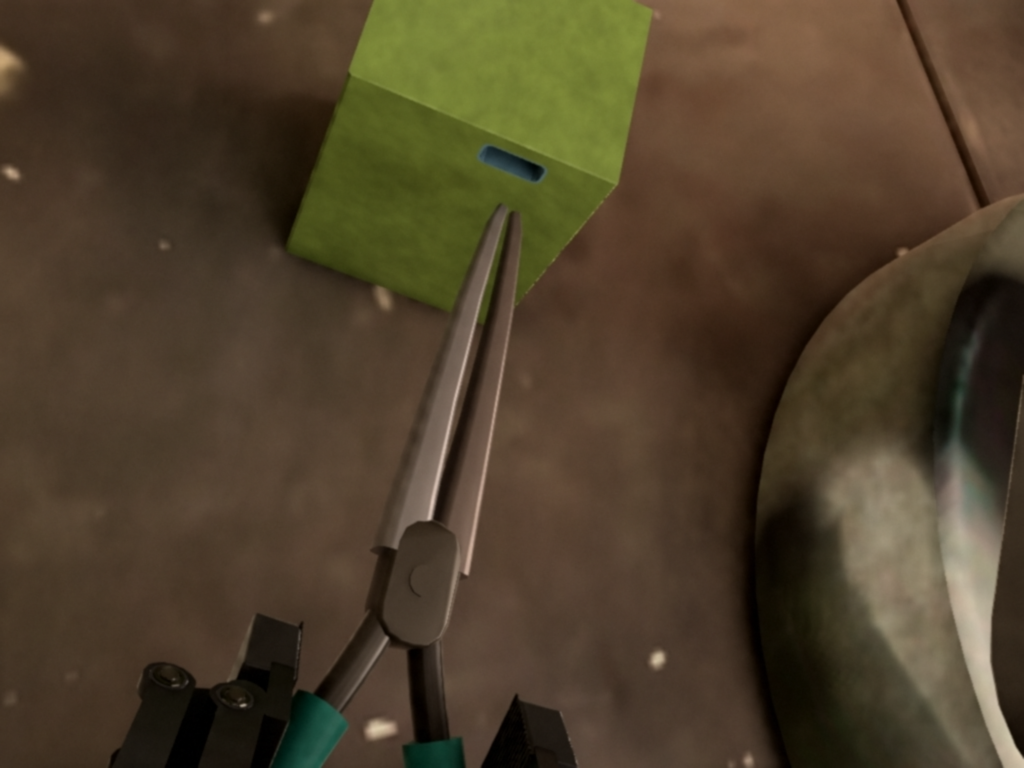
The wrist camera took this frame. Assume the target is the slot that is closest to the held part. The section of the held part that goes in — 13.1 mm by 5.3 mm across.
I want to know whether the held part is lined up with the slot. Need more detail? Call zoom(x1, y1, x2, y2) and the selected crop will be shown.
zoom(380, 70, 690, 380)
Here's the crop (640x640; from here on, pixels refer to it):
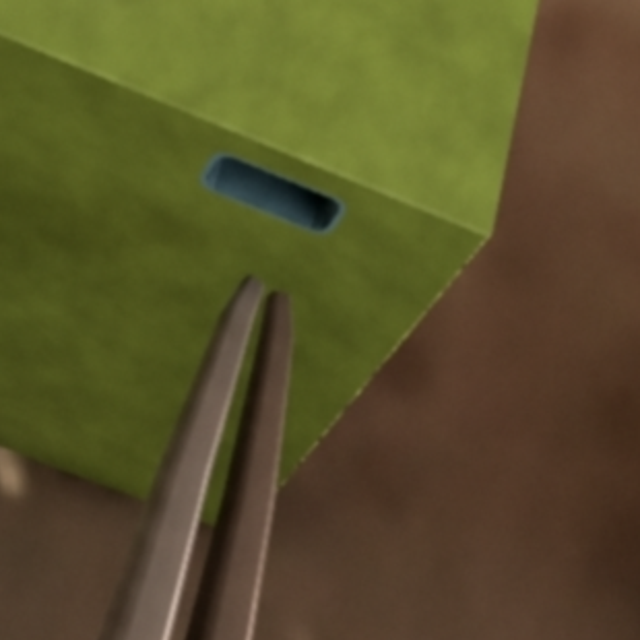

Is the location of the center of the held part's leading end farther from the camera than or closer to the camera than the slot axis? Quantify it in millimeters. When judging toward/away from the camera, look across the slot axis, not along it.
farther, 7.8 mm

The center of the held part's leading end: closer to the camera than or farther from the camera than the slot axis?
farther

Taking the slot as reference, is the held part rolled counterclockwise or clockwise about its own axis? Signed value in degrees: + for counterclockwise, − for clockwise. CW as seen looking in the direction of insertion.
-9.0

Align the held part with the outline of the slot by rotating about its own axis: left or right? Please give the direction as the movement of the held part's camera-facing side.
left

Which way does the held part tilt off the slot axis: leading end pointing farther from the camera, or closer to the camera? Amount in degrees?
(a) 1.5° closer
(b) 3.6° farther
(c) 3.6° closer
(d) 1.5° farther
a

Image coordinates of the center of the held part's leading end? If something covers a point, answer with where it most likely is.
(266, 288)

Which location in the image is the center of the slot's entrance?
(272, 194)

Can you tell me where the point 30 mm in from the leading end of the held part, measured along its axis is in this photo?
(206, 531)

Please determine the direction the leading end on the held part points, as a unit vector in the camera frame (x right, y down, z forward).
[0.20, -0.89, 0.42]

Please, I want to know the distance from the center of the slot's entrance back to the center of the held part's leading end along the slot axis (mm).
6.3 mm

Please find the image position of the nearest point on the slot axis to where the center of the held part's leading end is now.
(260, 242)

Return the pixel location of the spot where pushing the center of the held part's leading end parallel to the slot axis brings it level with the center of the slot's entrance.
(277, 241)

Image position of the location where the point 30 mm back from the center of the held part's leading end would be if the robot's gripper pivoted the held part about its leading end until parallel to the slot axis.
(205, 527)
